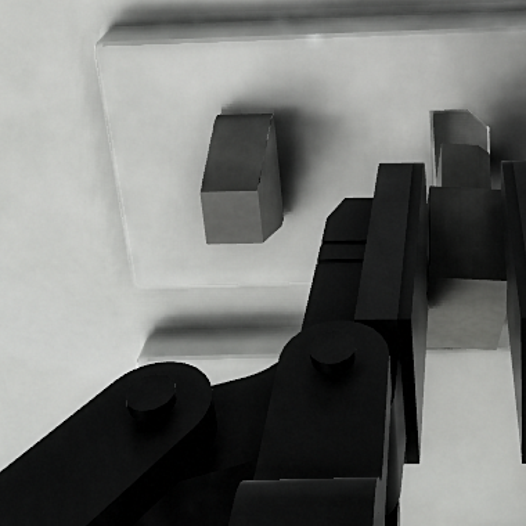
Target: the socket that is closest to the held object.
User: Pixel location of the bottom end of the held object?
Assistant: (461, 174)
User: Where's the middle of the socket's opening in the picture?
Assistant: (461, 158)
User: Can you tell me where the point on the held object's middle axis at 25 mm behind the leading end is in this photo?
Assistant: (464, 310)
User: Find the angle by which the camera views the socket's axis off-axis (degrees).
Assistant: 29°
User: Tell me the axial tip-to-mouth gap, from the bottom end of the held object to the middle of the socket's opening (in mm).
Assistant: 6 mm
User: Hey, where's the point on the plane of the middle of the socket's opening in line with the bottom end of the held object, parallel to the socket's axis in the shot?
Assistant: (460, 156)
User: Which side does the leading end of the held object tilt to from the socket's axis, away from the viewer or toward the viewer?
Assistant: toward
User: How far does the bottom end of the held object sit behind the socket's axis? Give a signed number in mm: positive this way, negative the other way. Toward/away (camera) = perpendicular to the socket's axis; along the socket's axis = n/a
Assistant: 0
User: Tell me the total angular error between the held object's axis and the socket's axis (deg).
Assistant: 25°
